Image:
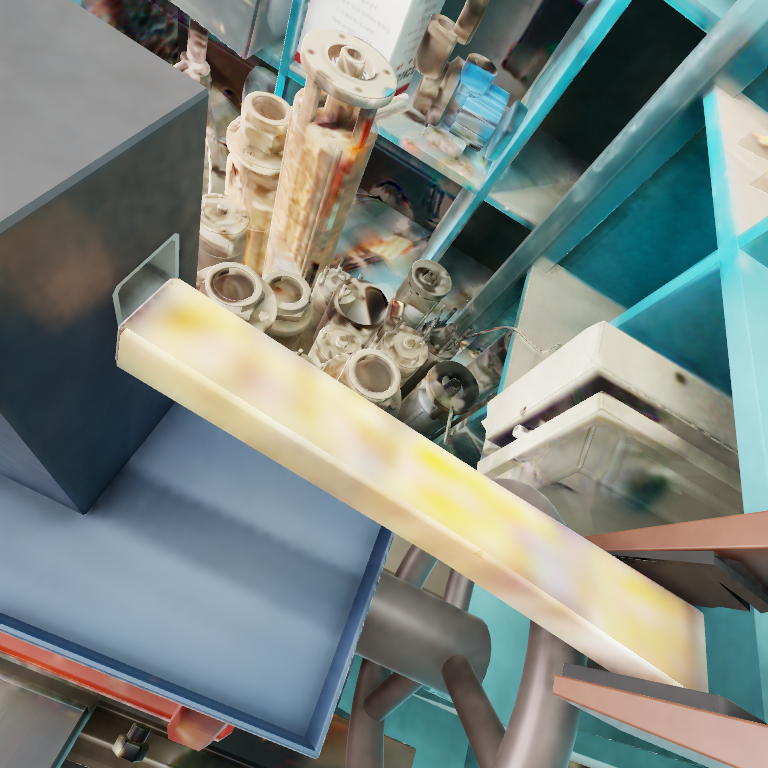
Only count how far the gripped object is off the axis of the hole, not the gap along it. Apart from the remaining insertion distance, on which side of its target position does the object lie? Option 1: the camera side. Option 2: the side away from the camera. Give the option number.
1

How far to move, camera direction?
12.4 mm away from the camera.

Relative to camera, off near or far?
Near

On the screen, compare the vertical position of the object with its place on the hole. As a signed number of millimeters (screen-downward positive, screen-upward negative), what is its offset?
+6.2 mm

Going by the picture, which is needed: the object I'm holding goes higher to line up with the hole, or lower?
higher

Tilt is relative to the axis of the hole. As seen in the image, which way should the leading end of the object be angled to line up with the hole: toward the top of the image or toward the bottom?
bottom

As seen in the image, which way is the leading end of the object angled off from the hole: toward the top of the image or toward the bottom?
top

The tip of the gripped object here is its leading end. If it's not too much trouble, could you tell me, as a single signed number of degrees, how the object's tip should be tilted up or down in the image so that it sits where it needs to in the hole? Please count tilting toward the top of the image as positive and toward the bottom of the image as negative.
-3°

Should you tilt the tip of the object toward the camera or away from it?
away

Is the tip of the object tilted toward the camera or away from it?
toward

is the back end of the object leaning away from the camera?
yes
